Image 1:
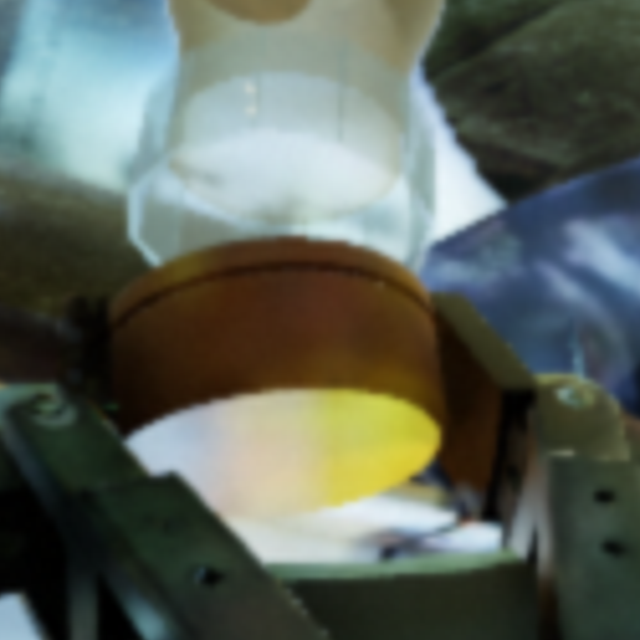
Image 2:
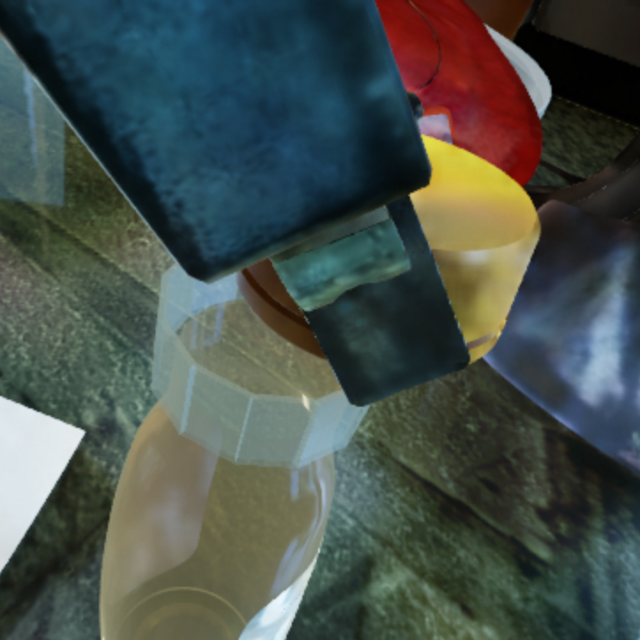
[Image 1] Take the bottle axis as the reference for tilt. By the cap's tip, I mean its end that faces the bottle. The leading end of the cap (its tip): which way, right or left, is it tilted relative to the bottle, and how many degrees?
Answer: Left, 10°

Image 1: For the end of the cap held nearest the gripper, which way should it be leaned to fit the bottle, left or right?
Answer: left

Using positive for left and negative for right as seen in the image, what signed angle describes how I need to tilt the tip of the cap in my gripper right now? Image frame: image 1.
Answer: -10°

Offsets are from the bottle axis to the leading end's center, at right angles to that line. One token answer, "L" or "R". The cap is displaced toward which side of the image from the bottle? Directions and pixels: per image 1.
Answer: L

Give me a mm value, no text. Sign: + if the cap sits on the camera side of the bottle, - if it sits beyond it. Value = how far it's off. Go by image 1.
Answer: -15.8

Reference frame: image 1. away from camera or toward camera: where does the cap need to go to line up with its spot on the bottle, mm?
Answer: toward camera, 15.8 mm

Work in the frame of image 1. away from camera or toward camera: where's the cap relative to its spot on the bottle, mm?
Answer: away from camera, 15.8 mm
